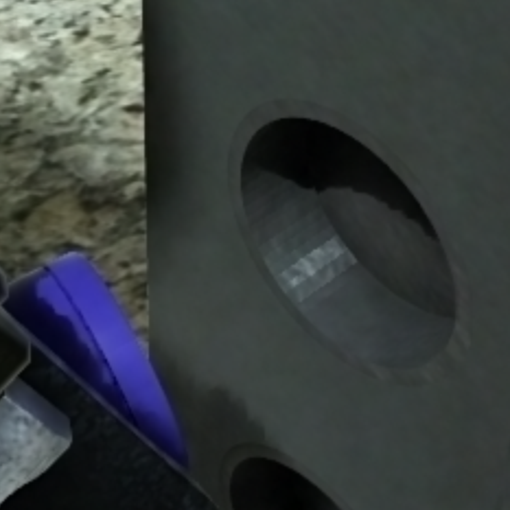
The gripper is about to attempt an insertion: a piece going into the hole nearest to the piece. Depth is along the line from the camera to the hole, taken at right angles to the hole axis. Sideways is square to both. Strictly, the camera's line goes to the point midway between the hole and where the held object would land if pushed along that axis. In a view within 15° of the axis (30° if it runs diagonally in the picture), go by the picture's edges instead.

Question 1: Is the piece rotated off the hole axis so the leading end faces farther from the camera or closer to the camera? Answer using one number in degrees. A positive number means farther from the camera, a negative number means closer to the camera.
-17

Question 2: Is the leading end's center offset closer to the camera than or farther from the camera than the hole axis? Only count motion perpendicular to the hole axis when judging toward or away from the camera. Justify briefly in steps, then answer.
Leading end at (130, 364), hole at (341, 244)
Gap along the axis ≈ 31.1 mm
Pushed straight in, it lands at (315, 238)
Its miss has a component of 17.8 px farther from the camera
Scale that way ≈ 4.52 px/mm
Offset = 17.8 / 4.52 = 3.9 mm
Answer: farther

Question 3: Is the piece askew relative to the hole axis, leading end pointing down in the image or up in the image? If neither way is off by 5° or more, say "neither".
down
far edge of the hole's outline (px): (279, 285)
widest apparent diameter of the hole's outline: 289 px
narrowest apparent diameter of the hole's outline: 161 px
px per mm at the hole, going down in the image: 8.3
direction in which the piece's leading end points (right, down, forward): [0.89, -0.42, 0.17]
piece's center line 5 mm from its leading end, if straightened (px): (97, 387)
